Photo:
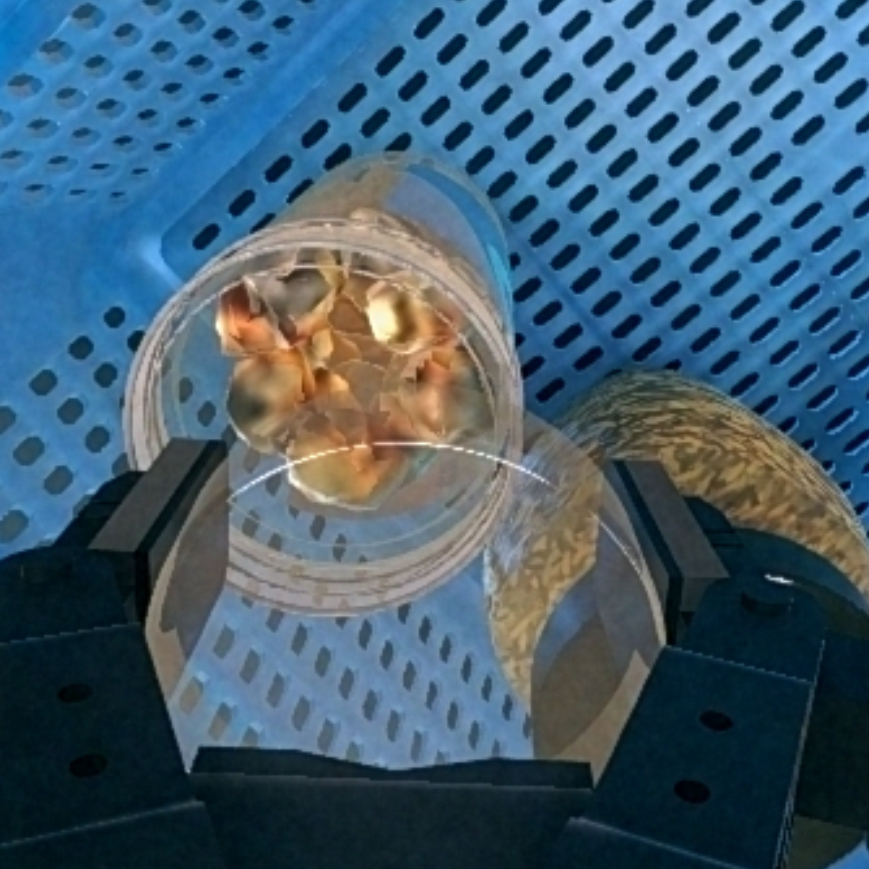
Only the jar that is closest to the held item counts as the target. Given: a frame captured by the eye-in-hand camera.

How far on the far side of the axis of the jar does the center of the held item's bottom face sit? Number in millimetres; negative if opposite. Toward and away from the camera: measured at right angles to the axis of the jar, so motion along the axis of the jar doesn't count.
6.3

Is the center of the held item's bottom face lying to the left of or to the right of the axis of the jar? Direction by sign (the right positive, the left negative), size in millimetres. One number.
16.2

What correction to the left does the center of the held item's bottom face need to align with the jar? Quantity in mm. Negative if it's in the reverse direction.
16.2

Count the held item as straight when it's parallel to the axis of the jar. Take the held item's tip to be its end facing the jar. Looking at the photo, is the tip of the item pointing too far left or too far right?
It's pointing too far left.

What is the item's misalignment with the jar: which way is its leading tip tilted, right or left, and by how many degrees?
Left, 3 degrees
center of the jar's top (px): (321, 438)
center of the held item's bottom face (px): (408, 604)
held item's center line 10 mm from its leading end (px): (406, 651)
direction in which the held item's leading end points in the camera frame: [-0.01, -0.30, 0.95]
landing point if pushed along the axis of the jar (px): (423, 511)
